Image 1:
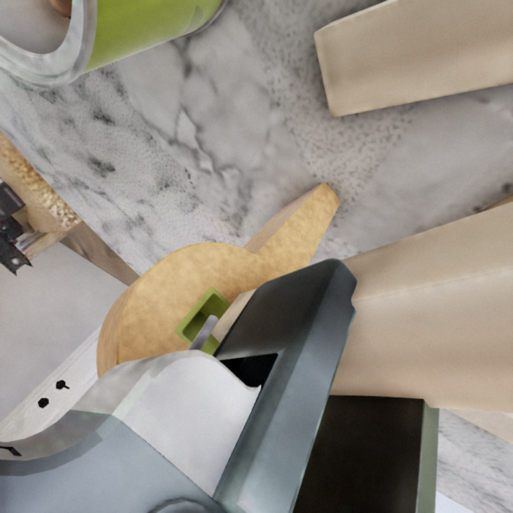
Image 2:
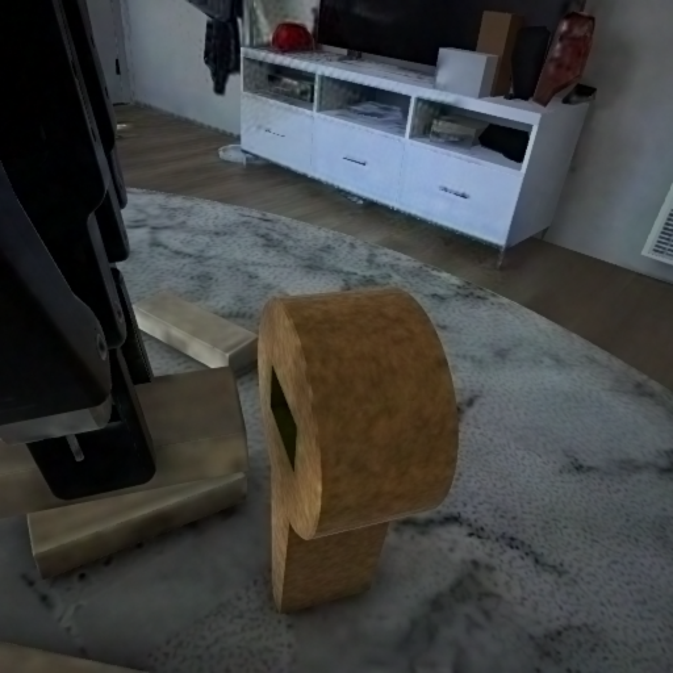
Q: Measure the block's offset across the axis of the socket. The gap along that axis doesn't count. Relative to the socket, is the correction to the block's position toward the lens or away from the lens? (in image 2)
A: Toward the lens

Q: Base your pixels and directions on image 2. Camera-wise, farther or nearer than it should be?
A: Farther

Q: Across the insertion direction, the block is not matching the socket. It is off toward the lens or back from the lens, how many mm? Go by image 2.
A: Back from the lens, 2.1 mm.

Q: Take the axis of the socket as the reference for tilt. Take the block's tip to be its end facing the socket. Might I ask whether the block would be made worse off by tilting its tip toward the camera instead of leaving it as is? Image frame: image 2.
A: Yes

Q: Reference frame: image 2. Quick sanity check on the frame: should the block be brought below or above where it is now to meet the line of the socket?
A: Below

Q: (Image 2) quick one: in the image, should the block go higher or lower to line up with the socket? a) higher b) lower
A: b

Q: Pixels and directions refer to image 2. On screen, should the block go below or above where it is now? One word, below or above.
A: below
